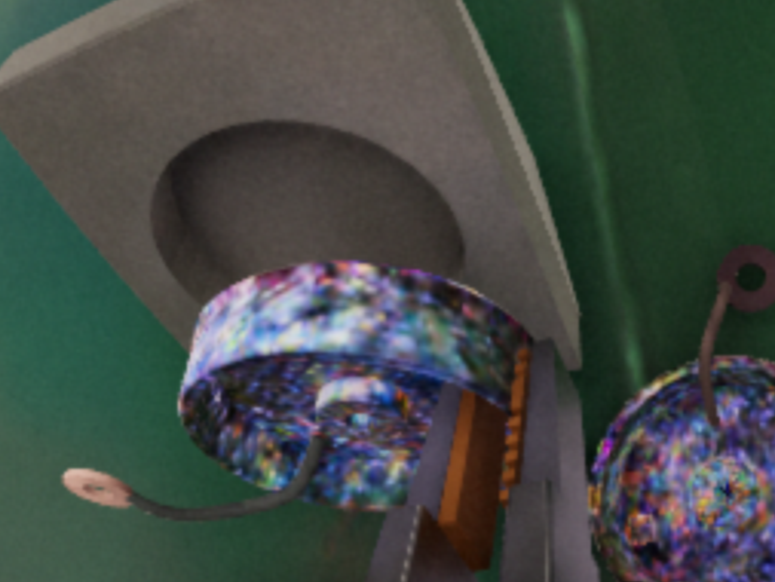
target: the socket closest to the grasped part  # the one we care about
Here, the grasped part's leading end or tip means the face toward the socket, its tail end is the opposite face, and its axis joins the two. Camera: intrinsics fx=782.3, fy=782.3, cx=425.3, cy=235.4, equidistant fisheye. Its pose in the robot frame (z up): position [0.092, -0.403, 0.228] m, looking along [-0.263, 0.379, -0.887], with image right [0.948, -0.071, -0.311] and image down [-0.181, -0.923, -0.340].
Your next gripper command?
Swing the grasped part's tail end 2 deg left and 4 deg towards the camera, pivoting on its leading end. Shift the grasped part 19.9 mm left and 6.5 mm away from the camera. Then guide it straight in.
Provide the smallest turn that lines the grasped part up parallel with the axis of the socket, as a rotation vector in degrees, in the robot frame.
[-5, 0, 0]
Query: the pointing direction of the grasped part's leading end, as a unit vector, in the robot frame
[0.02, 0.94, -0.34]
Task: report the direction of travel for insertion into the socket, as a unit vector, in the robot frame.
[0.02, 0.91, -0.42]
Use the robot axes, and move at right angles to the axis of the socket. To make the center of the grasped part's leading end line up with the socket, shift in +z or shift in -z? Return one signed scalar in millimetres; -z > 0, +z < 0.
-4.1
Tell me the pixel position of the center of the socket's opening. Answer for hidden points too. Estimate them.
(303,252)
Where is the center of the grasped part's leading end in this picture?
(368,364)
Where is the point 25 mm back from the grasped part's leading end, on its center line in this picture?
(355,470)
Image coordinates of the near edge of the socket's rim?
(325,125)
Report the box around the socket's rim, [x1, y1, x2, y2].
[150, 120, 464, 350]
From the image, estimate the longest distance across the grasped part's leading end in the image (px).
340 px
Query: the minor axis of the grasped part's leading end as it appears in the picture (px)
180 px
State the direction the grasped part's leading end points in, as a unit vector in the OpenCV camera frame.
[0.06, -0.75, 0.66]
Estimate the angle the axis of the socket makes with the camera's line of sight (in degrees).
47 deg
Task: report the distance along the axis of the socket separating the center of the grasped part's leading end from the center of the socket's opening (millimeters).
33.8 mm
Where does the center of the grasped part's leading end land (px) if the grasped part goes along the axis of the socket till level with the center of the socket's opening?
(386,251)
